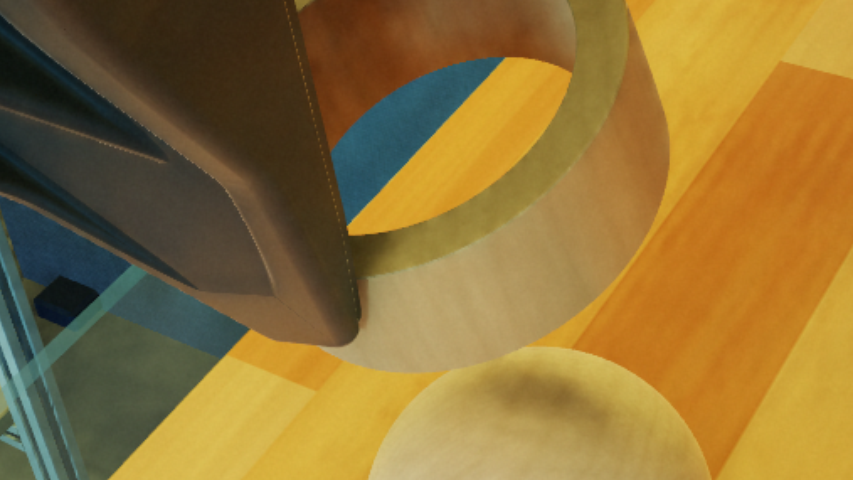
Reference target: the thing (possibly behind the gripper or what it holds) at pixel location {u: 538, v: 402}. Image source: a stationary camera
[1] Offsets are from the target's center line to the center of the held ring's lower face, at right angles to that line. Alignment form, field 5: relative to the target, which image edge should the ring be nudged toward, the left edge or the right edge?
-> Right edge
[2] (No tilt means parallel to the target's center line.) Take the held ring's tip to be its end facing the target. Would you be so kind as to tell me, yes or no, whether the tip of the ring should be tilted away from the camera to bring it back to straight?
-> No
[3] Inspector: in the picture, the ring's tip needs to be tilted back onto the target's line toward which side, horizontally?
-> Left
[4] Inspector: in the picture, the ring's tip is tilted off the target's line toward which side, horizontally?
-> Right
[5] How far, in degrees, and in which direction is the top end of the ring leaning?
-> 17° to the left
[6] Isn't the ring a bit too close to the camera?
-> No
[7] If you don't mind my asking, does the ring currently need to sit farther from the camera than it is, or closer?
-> closer
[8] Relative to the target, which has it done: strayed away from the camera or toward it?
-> away
